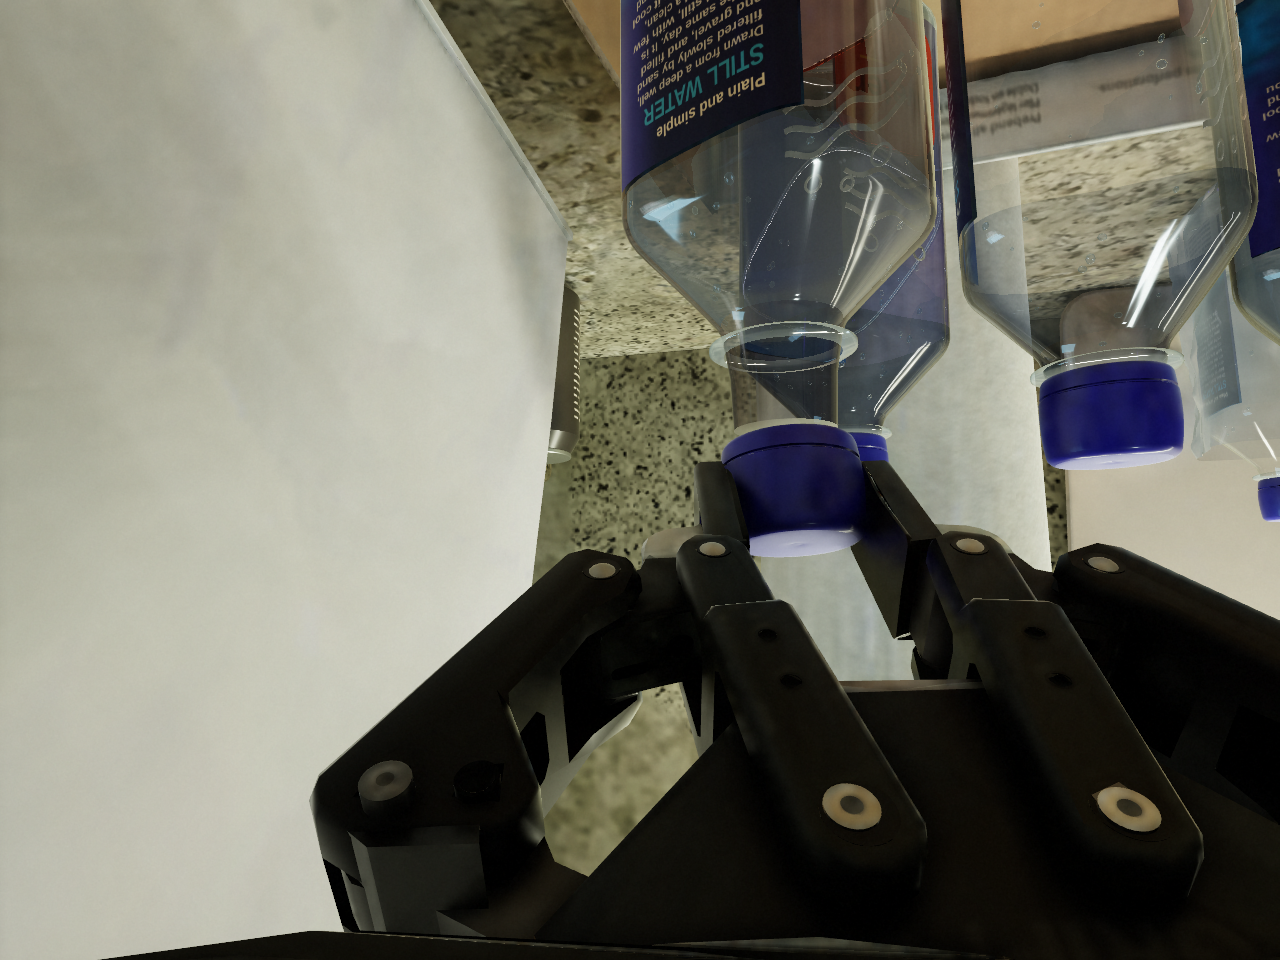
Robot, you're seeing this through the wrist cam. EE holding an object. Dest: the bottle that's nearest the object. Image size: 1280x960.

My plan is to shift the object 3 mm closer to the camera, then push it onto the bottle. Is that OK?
Not yet. That move goes the wrong way. Swing the object's rear end 3° left and 9° farther from the camera, pivoting on its leading end. Move the object 3 mm farther from the camera. Then guide it straight on.
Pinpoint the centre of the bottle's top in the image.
(785, 430)
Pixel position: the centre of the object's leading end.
(787, 447)
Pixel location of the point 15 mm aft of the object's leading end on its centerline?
(793, 513)
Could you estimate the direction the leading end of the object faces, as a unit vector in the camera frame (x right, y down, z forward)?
[-0.02, -0.95, 0.31]
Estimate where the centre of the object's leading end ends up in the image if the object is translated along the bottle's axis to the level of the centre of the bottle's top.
(786, 427)
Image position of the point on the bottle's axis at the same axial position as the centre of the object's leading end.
(786, 449)
